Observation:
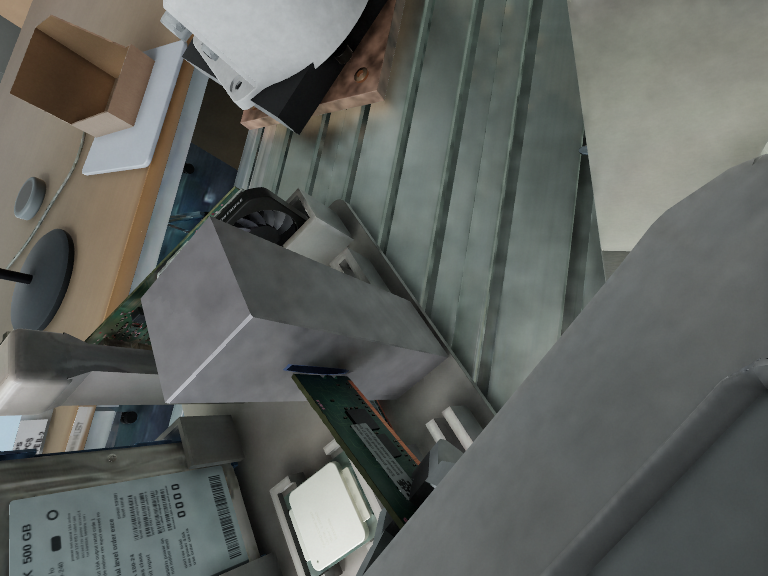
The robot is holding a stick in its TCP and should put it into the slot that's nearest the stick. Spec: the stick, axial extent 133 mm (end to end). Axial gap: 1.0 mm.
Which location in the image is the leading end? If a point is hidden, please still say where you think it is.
x=321, y=376

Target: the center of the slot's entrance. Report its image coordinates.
x=318, y=370

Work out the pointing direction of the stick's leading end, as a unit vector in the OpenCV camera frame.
[-0.62, -0.55, 0.56]

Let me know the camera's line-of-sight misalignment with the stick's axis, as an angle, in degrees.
59

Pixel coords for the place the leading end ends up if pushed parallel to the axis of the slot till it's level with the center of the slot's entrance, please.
x=320, y=374

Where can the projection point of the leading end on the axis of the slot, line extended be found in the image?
x=320, y=372

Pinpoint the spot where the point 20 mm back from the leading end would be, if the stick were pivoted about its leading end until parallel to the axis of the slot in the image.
x=344, y=423

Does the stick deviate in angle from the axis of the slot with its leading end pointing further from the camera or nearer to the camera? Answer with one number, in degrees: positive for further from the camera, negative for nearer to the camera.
8

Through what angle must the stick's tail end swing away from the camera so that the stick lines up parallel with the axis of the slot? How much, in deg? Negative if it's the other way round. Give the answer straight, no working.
8

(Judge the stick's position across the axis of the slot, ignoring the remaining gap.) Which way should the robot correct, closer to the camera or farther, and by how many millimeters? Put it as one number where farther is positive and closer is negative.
-3.7 mm

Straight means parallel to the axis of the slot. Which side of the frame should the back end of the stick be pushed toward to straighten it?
Left

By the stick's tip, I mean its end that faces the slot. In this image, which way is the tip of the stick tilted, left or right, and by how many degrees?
Left, 10 degrees
